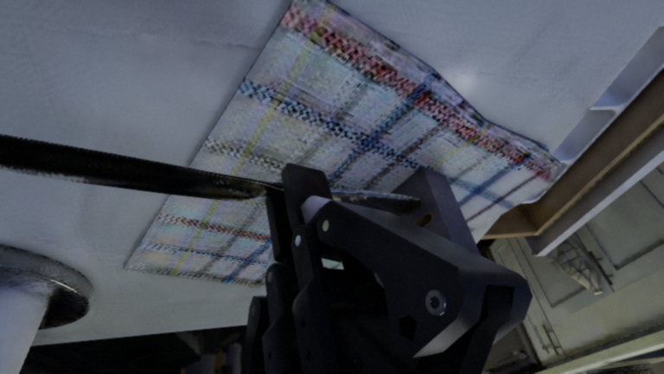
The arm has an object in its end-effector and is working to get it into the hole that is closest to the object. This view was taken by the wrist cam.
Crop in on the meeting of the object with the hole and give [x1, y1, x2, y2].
[290, 130, 440, 280]
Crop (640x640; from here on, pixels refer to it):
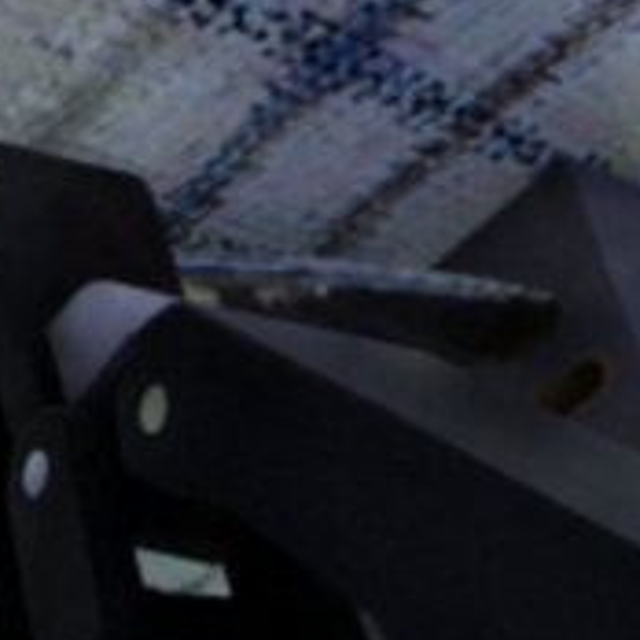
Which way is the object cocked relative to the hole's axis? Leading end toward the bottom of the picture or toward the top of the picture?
up
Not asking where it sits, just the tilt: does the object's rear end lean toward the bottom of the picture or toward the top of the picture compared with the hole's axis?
down
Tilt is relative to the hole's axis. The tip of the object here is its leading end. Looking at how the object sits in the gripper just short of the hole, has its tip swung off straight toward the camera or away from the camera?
Its tip has swung 8° away from the camera.
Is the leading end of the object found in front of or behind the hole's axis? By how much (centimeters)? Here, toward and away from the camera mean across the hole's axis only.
0.6 cm behind
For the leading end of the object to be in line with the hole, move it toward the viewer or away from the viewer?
toward
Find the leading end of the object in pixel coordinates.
(536, 334)
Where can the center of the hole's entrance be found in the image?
(553, 402)
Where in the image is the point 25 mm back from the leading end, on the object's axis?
(432, 318)
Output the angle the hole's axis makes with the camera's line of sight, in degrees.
44
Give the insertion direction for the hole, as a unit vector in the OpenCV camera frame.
[0.82, 0.27, 0.50]
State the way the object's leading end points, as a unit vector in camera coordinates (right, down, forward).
[0.78, 0.13, 0.62]
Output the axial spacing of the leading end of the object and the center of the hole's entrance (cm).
0.2
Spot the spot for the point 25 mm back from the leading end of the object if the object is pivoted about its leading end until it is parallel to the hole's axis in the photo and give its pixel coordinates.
(420, 294)
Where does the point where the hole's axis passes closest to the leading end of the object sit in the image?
(545, 399)
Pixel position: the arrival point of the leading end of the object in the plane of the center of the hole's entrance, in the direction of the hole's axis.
(544, 337)
